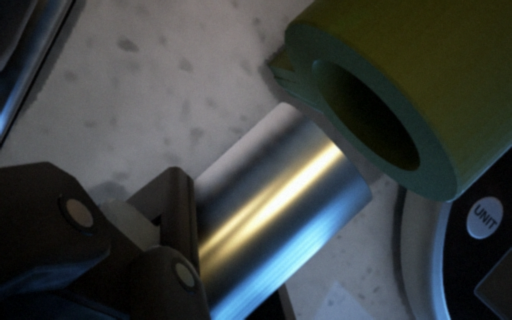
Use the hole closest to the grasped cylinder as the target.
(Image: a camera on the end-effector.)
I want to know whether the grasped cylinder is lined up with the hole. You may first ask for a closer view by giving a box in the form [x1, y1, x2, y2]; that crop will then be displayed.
[190, 10, 490, 310]
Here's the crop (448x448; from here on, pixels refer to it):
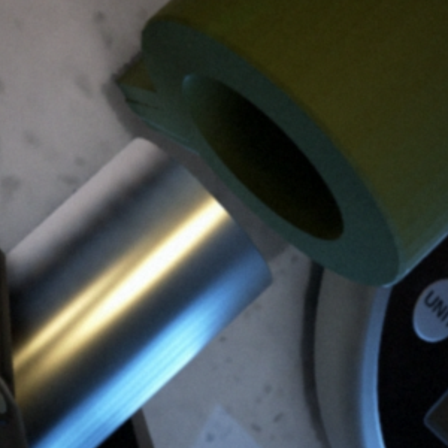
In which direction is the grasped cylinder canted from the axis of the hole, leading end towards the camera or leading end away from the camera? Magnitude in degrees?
0°
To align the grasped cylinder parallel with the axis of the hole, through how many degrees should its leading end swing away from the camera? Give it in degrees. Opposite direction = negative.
0
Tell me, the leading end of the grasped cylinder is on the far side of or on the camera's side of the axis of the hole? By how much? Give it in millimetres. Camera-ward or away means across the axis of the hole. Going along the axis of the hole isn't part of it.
Far side, 6.6 mm
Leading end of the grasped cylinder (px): [201, 211]
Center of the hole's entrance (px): [258, 159]
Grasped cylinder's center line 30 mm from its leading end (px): [59, 342]
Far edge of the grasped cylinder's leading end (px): [189, 222]
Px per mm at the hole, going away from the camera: 2.0
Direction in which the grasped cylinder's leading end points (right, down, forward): [0.74, -0.67, 0.07]
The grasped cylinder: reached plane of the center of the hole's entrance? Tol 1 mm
No
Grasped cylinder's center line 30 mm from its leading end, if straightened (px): [59, 342]
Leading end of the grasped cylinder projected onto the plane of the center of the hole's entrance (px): [248, 167]
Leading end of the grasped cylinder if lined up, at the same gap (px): [207, 206]
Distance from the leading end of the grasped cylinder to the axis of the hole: 6.6 mm
